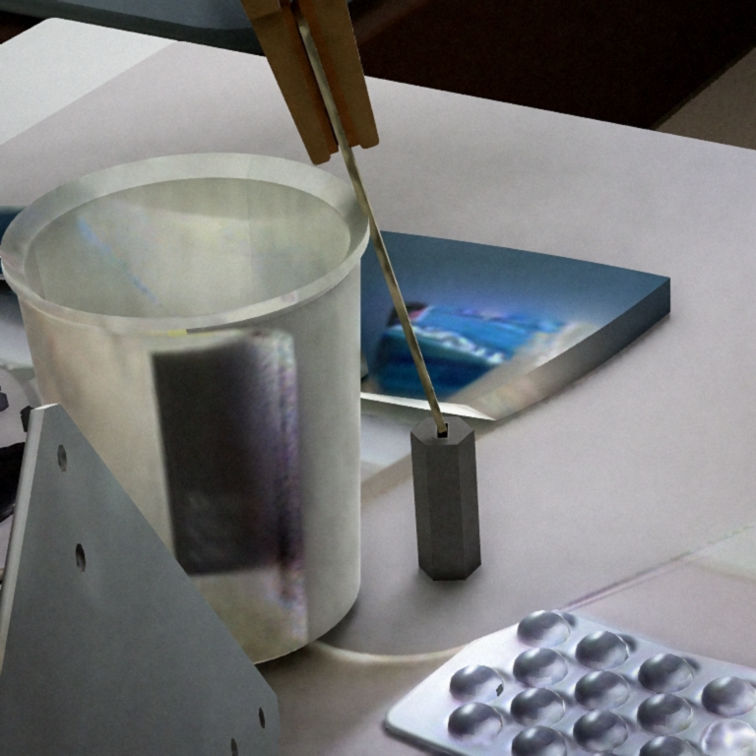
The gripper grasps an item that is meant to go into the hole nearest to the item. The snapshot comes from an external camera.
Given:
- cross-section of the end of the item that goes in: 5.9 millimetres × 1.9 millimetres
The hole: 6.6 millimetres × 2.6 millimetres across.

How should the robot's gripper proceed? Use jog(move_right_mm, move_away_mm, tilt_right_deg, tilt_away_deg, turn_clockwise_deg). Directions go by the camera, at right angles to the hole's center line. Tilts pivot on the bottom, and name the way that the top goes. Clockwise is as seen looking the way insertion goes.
jog(-0.2, 3.0, 14, -3, 9)
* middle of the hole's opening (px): [442, 430]
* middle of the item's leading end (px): [442, 431]
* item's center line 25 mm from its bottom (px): [411, 339]
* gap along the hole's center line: 2 mm
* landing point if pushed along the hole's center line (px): [443, 437]
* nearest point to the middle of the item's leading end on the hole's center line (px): [441, 424]
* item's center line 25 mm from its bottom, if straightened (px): [437, 337]
